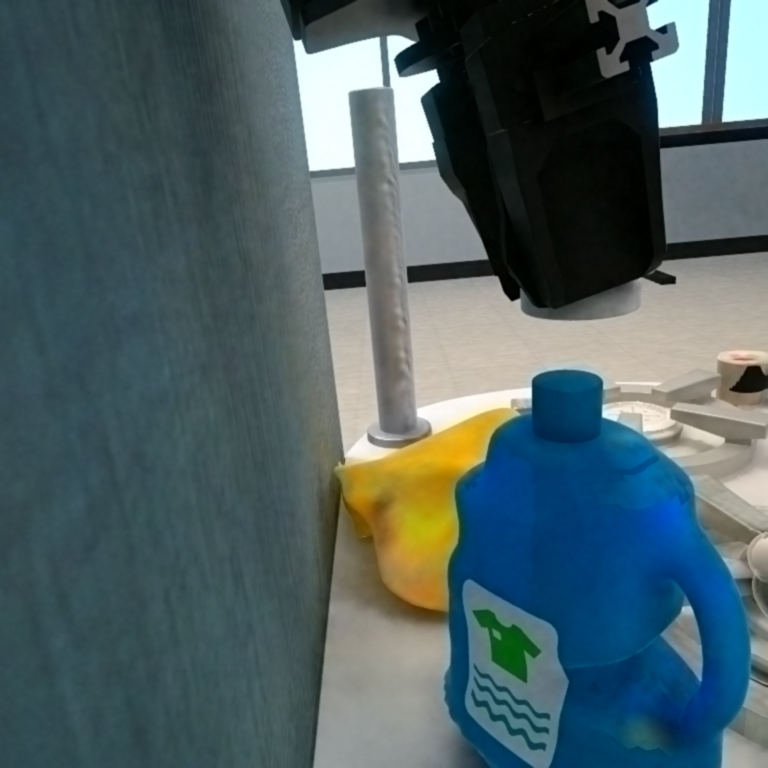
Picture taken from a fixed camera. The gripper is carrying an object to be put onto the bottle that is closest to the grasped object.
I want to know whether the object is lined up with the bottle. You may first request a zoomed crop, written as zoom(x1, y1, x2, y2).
zoom(460, 230, 650, 420)
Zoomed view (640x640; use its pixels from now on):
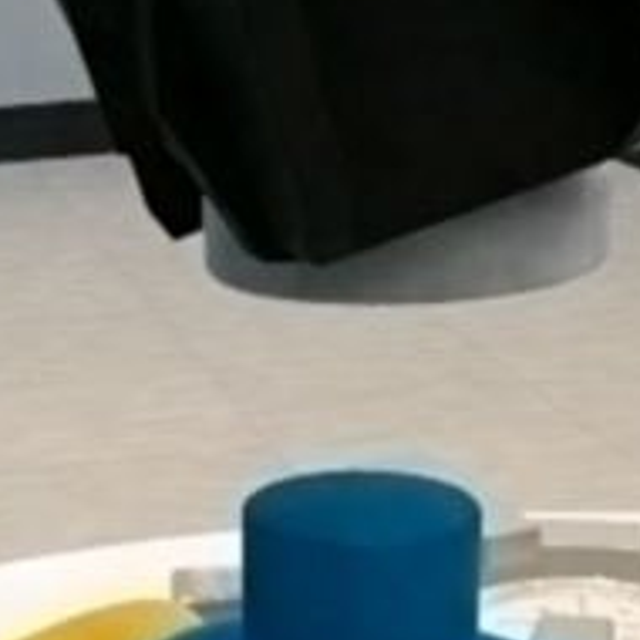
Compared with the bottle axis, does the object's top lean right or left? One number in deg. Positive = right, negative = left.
-0.8
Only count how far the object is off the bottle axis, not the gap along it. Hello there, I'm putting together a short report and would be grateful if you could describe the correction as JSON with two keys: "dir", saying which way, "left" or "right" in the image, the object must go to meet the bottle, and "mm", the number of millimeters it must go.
{"dir": "left", "mm": 2.6}
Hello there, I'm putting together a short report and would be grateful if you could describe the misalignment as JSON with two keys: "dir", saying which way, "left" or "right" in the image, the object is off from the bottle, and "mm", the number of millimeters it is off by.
{"dir": "right", "mm": 2.6}
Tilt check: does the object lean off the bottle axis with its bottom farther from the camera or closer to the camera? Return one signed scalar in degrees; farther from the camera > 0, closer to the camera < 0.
0.1
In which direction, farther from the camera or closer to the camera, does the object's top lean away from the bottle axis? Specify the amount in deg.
0.1° closer
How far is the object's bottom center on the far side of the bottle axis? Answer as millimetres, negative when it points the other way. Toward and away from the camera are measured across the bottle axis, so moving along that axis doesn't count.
0.8
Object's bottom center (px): (402, 262)
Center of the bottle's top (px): (360, 502)
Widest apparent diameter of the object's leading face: 407 px
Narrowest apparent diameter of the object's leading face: 85 px
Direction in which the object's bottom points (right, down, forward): [0.10, 0.95, 0.31]
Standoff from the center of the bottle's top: 16.0 mm
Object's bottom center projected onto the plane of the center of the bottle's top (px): (400, 499)
